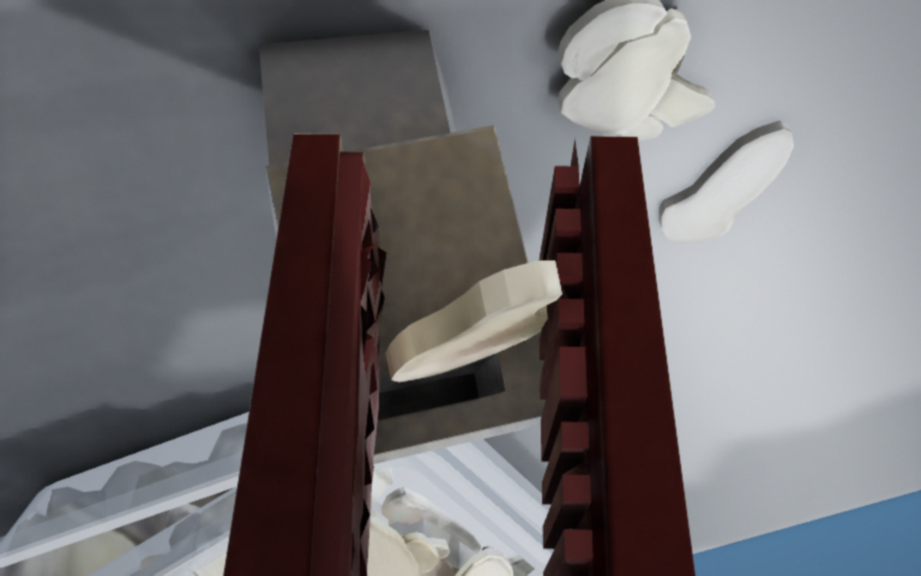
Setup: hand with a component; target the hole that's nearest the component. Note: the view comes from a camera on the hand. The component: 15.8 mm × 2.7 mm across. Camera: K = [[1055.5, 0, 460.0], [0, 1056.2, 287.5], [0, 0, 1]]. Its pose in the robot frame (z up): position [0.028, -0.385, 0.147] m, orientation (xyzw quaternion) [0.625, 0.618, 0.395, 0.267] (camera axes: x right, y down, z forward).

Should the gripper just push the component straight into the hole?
Not yet. Roll the component 6° clockwise, as seen from its rear end. Then push it straight in.
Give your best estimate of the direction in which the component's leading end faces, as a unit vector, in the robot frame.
[0.93, 0.01, -0.38]
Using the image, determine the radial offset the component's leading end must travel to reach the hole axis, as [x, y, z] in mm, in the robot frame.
[0.1, 0.3, 0.3]
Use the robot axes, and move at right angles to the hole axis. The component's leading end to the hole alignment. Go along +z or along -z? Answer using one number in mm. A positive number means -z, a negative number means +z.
-0.3
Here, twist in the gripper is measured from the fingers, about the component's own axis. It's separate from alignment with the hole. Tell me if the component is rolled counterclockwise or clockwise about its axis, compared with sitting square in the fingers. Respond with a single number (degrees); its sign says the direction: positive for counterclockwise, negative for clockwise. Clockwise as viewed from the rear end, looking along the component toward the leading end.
20
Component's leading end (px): (456, 355)
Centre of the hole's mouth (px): (432, 386)
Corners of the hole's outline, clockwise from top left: (356, 381), (497, 350), (507, 391), (366, 423)
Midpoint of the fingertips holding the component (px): (464, 204)
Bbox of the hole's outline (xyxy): [356, 350, 507, 423]
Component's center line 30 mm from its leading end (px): (503, 297)
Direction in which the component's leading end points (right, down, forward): [-0.12, 0.21, 0.97]
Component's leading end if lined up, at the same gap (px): (458, 358)
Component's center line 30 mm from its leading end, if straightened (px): (506, 298)
